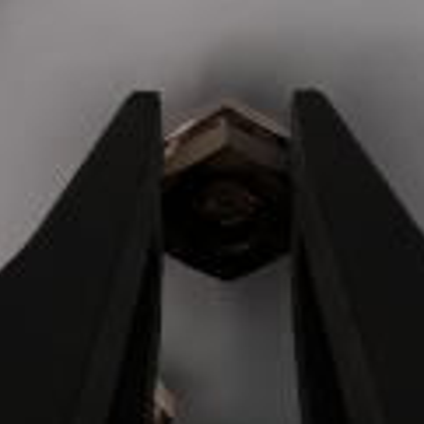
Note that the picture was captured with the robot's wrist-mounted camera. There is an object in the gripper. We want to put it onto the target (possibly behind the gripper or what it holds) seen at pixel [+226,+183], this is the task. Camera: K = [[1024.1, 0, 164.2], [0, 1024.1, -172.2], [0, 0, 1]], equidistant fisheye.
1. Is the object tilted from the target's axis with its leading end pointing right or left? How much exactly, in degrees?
right, 1°
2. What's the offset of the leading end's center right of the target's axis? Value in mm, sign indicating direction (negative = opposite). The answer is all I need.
0.0
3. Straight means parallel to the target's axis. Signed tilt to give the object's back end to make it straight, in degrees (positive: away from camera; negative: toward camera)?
-7°
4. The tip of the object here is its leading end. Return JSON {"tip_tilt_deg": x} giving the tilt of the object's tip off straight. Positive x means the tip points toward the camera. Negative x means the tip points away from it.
{"tip_tilt_deg": 7}
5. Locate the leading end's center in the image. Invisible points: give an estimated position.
[226, 190]
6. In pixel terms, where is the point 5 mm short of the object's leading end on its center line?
[226, 209]
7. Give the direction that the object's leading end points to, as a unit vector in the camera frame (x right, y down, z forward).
[0.05, -0.08, 1.00]
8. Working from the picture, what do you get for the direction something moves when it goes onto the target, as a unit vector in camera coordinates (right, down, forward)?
[0.05, 0.04, 1.00]
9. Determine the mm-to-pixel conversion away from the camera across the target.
8.2
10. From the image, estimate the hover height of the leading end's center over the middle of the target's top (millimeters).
1.3 mm
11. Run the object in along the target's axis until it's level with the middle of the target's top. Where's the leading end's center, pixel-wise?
[226, 187]
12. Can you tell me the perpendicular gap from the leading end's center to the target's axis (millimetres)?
0.4 mm
